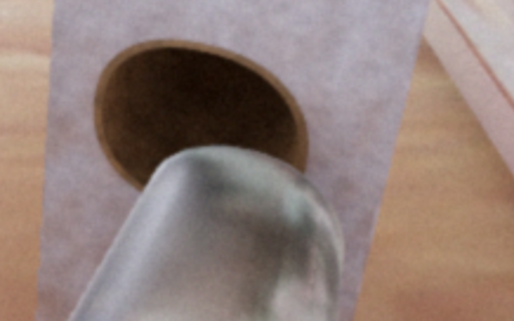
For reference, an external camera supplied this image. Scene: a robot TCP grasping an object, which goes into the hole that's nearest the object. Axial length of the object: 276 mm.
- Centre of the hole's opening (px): (196, 131)
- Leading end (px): (245, 217)
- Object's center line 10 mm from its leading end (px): (226, 277)
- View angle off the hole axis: 38 degrees
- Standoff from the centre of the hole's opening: 15.8 mm
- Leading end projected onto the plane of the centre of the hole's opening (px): (267, 136)
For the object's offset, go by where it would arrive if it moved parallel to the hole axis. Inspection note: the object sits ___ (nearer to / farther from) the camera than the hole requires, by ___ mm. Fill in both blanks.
Nearer to, 3.5 mm
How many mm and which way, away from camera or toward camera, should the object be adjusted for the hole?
3.5 mm away from the camera.
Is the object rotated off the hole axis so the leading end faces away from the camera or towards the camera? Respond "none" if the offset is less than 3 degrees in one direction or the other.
none
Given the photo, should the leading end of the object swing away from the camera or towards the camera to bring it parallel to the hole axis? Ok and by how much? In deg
Towards, 1 degree
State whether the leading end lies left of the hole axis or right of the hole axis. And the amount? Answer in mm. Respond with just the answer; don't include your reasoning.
Right, 8.8 mm
